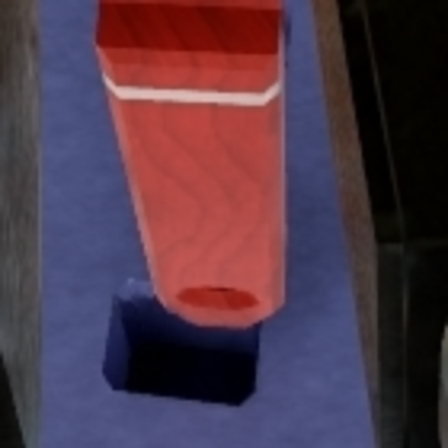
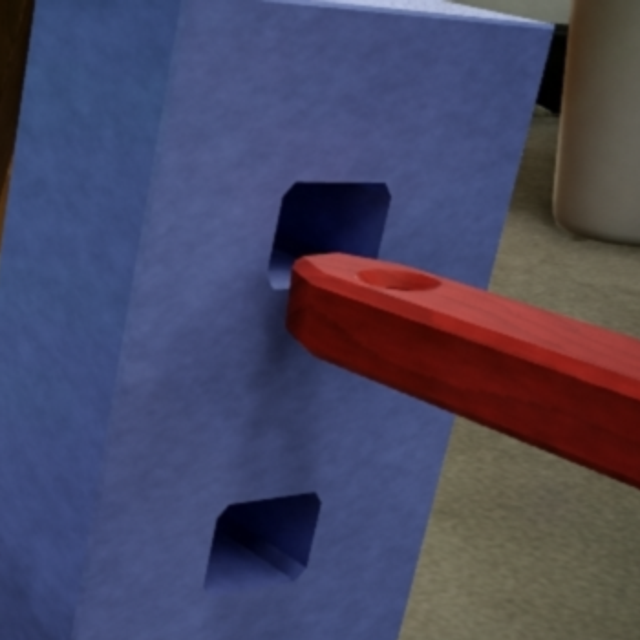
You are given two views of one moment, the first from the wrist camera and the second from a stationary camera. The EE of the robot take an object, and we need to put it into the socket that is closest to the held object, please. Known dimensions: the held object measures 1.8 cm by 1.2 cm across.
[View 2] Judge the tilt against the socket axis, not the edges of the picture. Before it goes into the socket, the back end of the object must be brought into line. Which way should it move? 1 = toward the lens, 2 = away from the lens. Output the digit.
2
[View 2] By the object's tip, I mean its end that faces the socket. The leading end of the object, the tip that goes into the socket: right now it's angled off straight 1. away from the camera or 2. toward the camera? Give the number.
1
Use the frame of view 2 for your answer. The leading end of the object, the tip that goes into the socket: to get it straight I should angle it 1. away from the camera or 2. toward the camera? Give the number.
2
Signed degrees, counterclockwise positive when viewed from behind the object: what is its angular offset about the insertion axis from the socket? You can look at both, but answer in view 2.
+3
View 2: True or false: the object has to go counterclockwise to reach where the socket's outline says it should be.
False.
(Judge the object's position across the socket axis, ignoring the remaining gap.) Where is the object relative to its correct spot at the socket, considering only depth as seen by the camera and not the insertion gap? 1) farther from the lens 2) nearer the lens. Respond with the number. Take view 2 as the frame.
2
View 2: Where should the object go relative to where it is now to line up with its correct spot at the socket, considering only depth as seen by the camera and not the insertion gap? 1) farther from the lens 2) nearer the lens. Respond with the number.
1
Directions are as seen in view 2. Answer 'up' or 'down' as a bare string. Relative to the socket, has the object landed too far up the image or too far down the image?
down
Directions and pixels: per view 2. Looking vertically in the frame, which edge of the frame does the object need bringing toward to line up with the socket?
The top edge
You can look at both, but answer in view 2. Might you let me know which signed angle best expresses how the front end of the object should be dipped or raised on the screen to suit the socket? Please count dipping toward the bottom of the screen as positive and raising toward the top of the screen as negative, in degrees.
-3°
